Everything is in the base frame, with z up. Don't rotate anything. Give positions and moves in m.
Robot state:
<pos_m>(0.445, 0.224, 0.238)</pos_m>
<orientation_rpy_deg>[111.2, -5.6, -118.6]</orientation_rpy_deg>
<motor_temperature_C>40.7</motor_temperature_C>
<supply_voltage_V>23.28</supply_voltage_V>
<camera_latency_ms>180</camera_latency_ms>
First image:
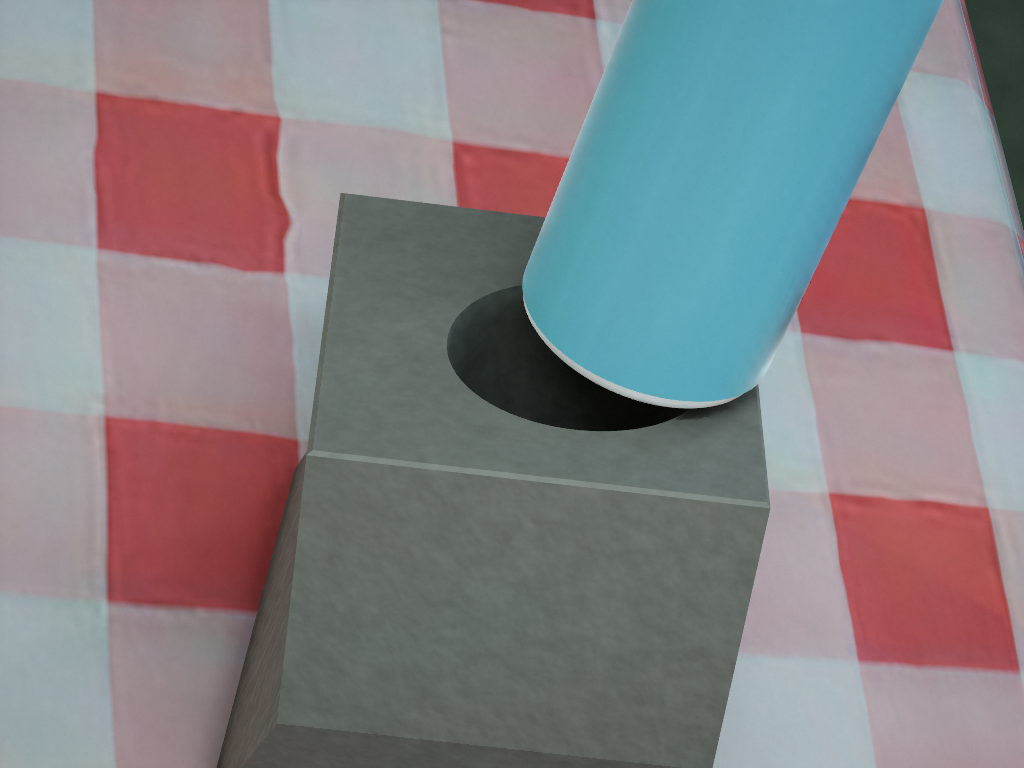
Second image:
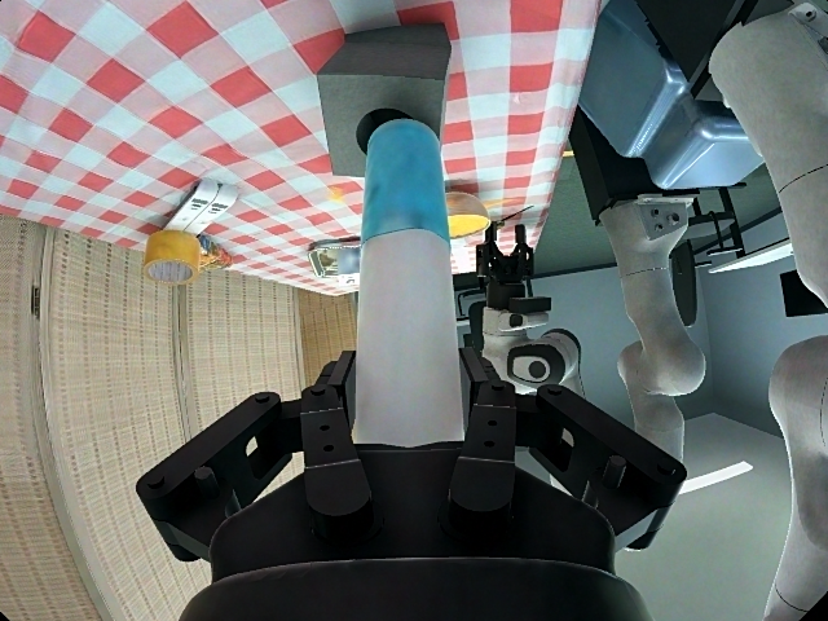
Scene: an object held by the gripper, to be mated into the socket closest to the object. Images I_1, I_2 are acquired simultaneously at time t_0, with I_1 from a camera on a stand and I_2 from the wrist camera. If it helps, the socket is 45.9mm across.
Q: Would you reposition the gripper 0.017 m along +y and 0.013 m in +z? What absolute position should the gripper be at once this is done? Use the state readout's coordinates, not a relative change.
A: (0.445, 0.241, 0.251)

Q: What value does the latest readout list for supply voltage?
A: 23.28 V
